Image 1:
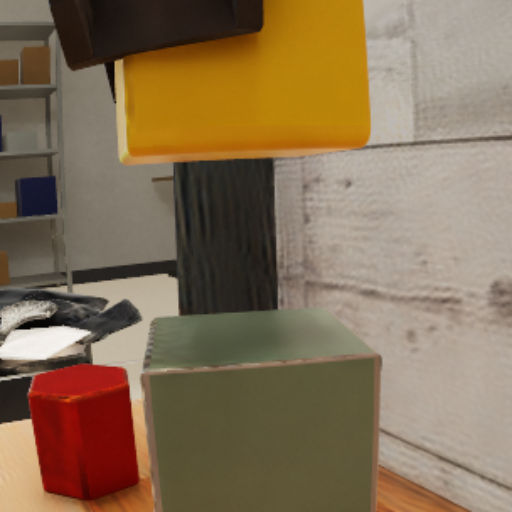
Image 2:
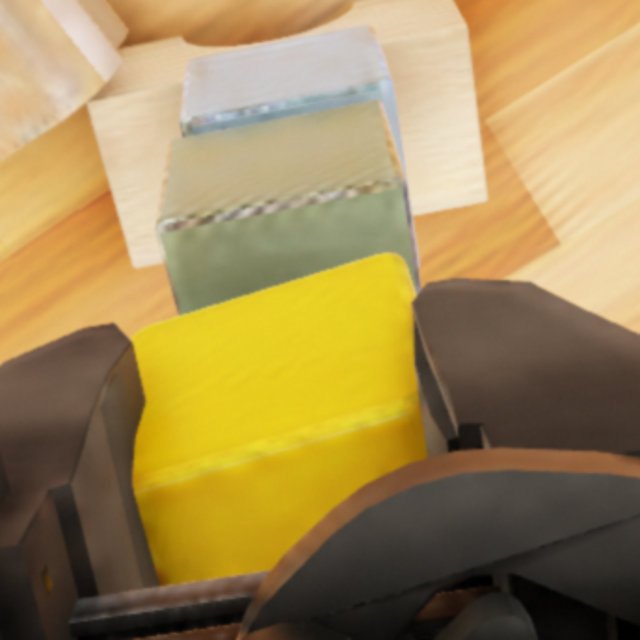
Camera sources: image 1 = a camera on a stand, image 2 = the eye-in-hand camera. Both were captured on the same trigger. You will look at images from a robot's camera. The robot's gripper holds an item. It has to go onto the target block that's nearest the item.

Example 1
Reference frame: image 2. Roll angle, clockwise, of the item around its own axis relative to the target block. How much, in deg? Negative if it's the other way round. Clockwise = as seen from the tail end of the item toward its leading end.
-7.5
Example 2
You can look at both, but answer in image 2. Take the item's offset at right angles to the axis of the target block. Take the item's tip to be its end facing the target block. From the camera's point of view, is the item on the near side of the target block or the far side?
The near side.
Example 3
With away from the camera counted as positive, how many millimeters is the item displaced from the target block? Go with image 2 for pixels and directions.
-1.7 mm
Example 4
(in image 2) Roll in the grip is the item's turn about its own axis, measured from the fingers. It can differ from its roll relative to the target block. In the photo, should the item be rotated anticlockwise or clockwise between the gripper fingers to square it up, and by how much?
It should be rotated 8.5° clockwise between the fingers.
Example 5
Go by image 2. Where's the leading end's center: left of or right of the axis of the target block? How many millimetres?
left, 0.3 mm
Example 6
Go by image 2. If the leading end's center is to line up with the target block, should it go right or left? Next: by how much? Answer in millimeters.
right, 0.3 mm
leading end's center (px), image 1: [230, 156]
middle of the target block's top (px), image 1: [250, 332]
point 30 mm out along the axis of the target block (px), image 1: [241, 116]
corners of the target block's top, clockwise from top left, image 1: [150, 316], [327, 305], [385, 353], [137, 371]
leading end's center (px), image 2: [306, 406]
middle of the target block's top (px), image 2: [301, 312]
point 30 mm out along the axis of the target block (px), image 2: [313, 447]
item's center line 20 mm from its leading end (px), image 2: [313, 518]
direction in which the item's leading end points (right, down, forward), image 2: [-0.03, -0.52, 0.86]
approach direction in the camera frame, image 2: [-0.03, -0.52, 0.85]
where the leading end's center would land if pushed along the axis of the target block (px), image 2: [297, 300]
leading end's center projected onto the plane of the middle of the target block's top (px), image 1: [238, 333]
